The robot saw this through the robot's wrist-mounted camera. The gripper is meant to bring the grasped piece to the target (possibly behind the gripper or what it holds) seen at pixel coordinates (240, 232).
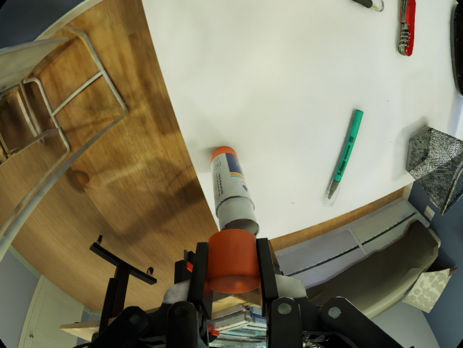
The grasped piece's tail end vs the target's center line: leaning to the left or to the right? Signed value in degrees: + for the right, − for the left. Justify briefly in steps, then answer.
Leading end at (232, 243)
20 mm back along its center line: (234, 276)
If it were straight, that would be at (238, 274)
The difference has a component of 4.7 px to the left
At about 2.04 px/mm, that's 4.7 / 2.04 = 2.3 mm
Its tail end leans asin(2.3 / 20) = 7° that way, so its leading end points to the right
Answer: -7
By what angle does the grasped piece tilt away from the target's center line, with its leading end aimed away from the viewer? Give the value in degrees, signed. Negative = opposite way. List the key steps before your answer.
Leading end at (232, 243)
20 mm back along its center line: (234, 276)
If it were straight, that would be at (238, 274)
The difference has a component of 1.1 px away from the viewer
At about 0.92 px/mm, that's 1.1 / 0.92 = 1.2 mm
Its tail end leans asin(1.2 / 20) = 3° that way, so its leading end points toward the viewer
Answer: -3
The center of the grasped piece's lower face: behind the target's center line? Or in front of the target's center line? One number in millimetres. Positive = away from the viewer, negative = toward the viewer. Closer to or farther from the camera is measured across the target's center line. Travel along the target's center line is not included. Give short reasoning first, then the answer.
Leading end at (232, 243), target at (240, 232)
Gap along the axis ≈ 10.0 mm
Pushed straight on, it lands at (230, 230)
Its miss has a component of 4.2 px toward the viewer
Scale that way ≈ 1.08 px/mm
Offset = 4.2 / 1.08 = 3.9 mm
Answer: -3.9
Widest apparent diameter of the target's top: 40 px
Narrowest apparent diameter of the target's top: 25 px
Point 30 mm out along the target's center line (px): (250, 275)
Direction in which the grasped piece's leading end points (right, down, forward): [-0.03, -0.59, 0.80]
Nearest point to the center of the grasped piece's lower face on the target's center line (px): (243, 245)
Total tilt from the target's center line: 7°
